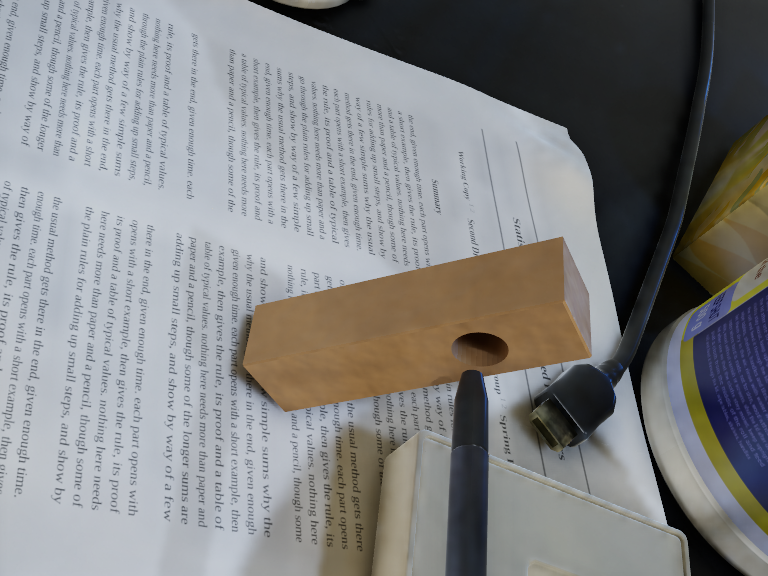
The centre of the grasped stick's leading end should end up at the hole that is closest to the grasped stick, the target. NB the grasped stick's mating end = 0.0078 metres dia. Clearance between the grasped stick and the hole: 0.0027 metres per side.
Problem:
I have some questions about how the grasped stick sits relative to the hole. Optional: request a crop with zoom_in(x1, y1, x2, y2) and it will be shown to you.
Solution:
zoom_in(390, 250, 570, 430)
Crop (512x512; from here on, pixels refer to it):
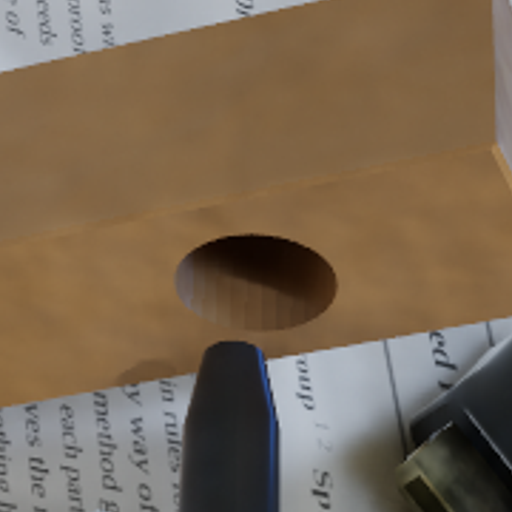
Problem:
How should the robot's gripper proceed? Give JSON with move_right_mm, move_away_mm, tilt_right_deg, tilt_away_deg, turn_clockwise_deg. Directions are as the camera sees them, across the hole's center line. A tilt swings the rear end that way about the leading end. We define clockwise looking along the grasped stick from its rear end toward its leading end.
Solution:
{"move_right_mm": 1.5, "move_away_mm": -1.4, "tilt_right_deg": -1, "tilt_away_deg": 0, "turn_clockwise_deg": 0}
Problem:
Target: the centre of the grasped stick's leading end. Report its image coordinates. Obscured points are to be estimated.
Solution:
(234, 348)
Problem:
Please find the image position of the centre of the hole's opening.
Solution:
(255, 284)
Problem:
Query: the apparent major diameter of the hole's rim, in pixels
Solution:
163 px
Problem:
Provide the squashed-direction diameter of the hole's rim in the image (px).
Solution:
97 px
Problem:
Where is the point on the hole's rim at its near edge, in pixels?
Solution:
(257, 234)
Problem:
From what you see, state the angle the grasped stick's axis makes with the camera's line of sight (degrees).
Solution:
55°
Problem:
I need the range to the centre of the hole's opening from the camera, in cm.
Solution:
23.9 cm
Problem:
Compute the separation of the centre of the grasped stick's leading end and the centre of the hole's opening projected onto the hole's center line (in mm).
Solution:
5.5 mm
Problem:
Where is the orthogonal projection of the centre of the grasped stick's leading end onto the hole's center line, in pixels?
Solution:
(253, 339)
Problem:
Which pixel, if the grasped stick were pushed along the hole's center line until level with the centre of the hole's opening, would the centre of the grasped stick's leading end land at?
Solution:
(236, 293)
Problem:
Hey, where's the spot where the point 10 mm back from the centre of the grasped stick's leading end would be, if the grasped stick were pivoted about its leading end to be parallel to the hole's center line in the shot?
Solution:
(229, 452)
